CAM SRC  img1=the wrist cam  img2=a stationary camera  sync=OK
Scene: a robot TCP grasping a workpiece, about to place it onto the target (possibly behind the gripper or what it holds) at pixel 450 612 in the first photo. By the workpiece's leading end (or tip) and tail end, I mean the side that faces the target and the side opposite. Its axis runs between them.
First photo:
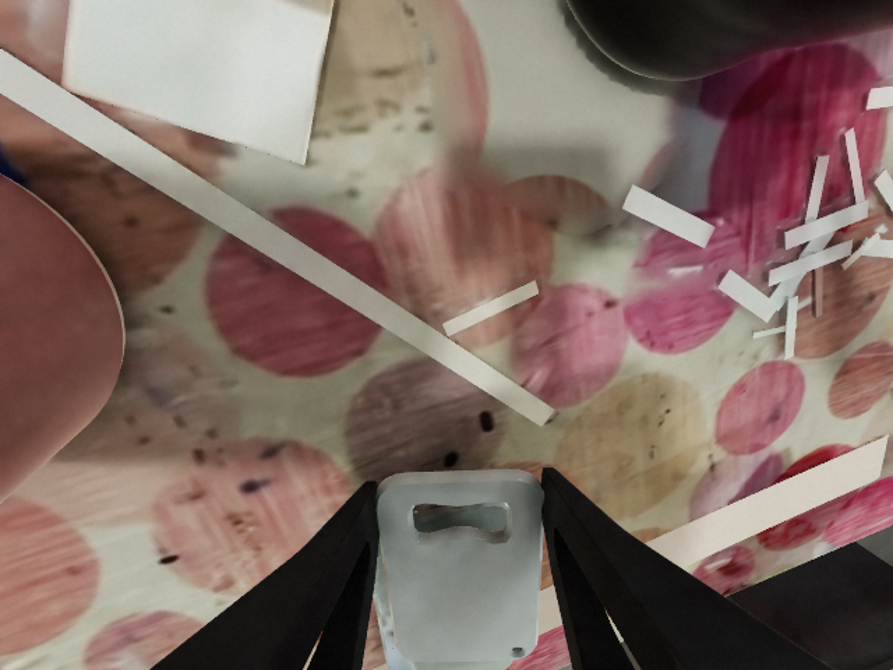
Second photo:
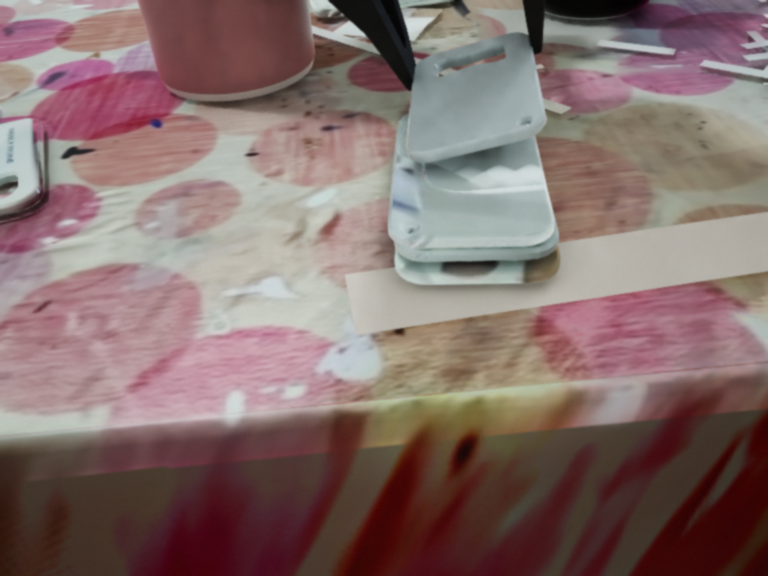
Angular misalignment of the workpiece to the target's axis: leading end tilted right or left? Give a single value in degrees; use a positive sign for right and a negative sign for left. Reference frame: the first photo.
14
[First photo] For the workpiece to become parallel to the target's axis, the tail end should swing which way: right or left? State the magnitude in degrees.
14 degrees right
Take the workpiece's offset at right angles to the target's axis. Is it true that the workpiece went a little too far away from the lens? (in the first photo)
No
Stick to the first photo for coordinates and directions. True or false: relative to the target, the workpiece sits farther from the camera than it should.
False
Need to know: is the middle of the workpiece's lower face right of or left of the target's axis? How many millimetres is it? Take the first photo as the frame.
7 mm right
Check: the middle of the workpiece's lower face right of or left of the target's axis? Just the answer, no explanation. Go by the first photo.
right
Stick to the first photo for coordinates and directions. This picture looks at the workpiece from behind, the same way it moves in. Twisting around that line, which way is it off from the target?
Clockwise.
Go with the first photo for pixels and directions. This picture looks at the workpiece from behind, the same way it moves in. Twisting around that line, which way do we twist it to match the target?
Counterclockwise.
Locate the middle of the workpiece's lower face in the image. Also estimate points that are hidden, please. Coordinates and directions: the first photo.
(462, 568)
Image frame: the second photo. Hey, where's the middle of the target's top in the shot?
(466, 163)
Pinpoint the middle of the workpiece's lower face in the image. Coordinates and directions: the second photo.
(474, 97)
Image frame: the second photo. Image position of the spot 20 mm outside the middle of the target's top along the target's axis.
(467, 107)
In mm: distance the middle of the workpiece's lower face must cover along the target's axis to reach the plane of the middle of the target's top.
9 mm
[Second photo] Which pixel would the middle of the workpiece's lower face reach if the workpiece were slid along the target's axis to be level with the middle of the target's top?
(473, 121)
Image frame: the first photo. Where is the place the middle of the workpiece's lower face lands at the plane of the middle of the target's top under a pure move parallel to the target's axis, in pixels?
(454, 544)
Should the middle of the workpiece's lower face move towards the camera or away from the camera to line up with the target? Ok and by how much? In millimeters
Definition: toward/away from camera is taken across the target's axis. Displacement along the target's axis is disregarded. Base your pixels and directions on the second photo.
30 mm towards
